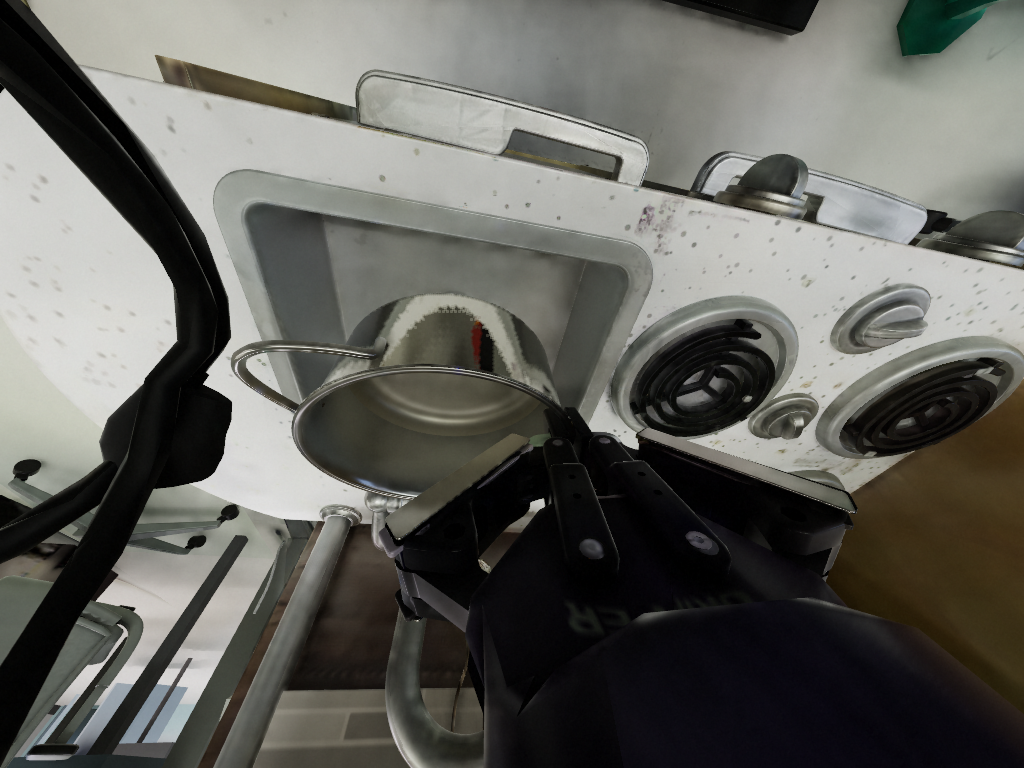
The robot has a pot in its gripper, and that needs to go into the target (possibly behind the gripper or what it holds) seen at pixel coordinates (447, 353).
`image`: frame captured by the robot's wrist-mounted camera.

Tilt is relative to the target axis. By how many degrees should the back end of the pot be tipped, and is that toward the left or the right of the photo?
4.9°, toward the left.
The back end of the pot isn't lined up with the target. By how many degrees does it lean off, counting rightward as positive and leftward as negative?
+4.9°
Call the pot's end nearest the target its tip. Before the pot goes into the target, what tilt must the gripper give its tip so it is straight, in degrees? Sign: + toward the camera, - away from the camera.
-10.9°
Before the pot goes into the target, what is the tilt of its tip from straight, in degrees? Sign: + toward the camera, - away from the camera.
+10.9°
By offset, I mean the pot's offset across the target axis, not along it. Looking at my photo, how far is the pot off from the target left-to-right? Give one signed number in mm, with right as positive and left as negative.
+5.7 mm
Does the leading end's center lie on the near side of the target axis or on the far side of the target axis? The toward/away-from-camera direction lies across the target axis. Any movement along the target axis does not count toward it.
Near side
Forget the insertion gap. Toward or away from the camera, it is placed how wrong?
Too much toward the camera
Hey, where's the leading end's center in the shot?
[452, 366]
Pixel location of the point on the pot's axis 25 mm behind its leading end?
[449, 398]
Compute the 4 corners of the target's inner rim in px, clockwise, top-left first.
[234, 197], [637, 268], [566, 440], [306, 415]
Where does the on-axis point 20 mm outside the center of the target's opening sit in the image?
[442, 369]
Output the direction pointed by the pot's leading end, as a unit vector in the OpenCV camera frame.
[-0.05, -0.76, 0.64]
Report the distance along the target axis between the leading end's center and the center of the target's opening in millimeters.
31.2 mm
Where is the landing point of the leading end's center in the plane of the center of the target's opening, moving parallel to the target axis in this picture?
[458, 341]
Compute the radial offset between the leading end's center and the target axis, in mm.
13.2
